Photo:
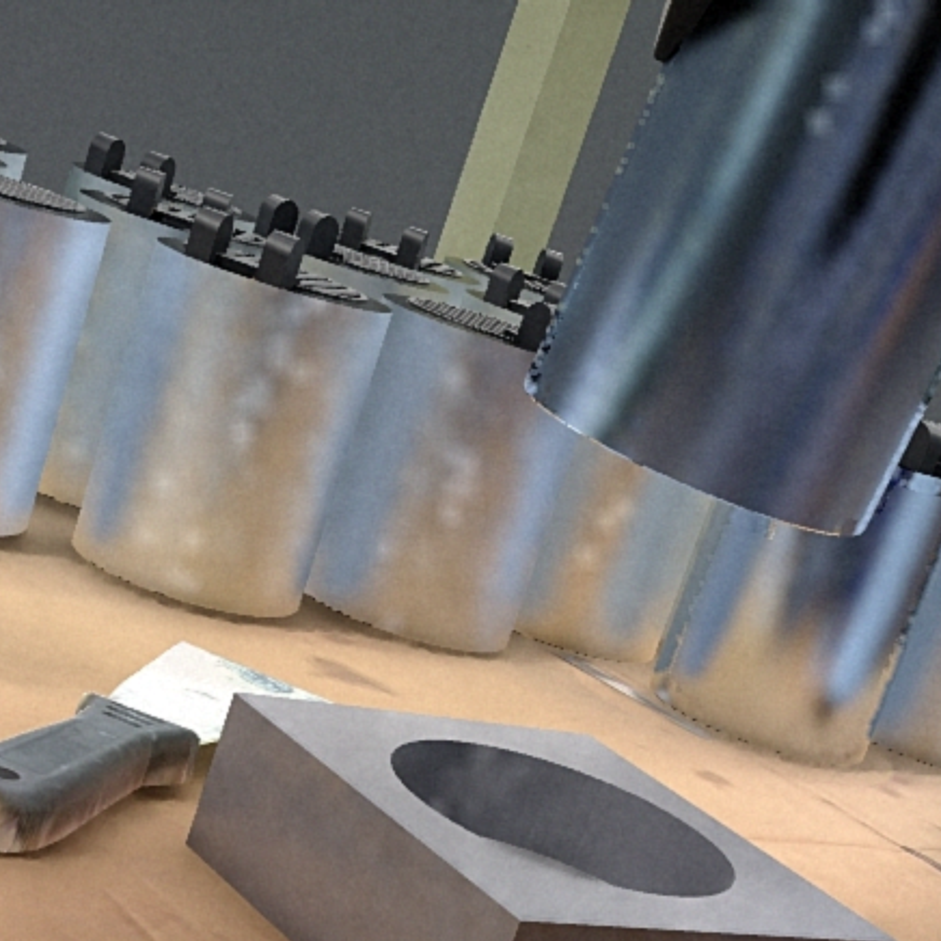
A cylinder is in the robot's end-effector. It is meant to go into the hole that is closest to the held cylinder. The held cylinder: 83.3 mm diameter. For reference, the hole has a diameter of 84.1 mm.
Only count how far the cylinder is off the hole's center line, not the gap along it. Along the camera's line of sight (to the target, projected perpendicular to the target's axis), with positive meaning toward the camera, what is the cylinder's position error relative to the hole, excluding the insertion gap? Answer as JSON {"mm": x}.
{"mm": -15}
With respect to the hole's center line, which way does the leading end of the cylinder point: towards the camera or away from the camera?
Away
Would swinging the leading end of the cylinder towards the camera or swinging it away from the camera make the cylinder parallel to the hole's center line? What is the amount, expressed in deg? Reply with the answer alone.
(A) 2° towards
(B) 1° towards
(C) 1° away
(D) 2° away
A
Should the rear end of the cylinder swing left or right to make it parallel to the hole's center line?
Left
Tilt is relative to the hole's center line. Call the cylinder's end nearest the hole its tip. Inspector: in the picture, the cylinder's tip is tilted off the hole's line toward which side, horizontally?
Left
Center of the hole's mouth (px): [562, 814]
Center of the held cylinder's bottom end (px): [692, 455]
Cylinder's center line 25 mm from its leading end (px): [740, 352]
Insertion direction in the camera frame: [-0.29, 0.90, 0.33]
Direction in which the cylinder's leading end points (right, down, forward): [-0.35, 0.86, 0.37]
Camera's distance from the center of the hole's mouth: 55.0 cm
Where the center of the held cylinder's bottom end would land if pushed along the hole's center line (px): [563, 796]
